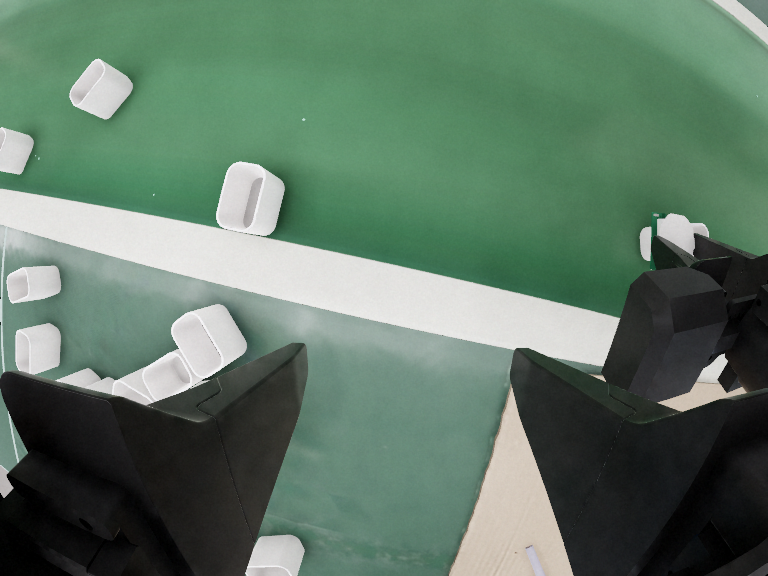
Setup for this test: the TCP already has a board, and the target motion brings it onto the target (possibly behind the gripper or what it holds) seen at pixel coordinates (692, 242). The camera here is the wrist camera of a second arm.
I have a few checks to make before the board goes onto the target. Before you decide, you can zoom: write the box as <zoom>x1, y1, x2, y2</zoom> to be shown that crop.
<zoom>600, 170, 760, 330</zoom>
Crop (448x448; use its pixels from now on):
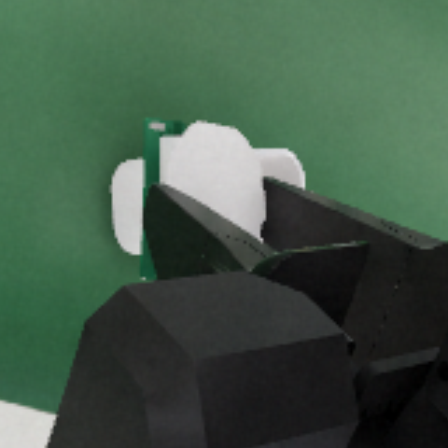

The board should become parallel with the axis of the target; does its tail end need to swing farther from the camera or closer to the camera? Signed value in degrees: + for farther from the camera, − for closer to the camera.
-0.6

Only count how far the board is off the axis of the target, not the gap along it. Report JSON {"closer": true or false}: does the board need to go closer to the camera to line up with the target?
{"closer": false}
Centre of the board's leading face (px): [193, 203]
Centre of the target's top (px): [258, 202]
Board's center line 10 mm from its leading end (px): [219, 203]
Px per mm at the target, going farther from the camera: 2.4
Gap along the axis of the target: 4 mm
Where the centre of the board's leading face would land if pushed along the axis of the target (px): [184, 203]
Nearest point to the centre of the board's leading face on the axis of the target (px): [267, 202]
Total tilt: 1.0°
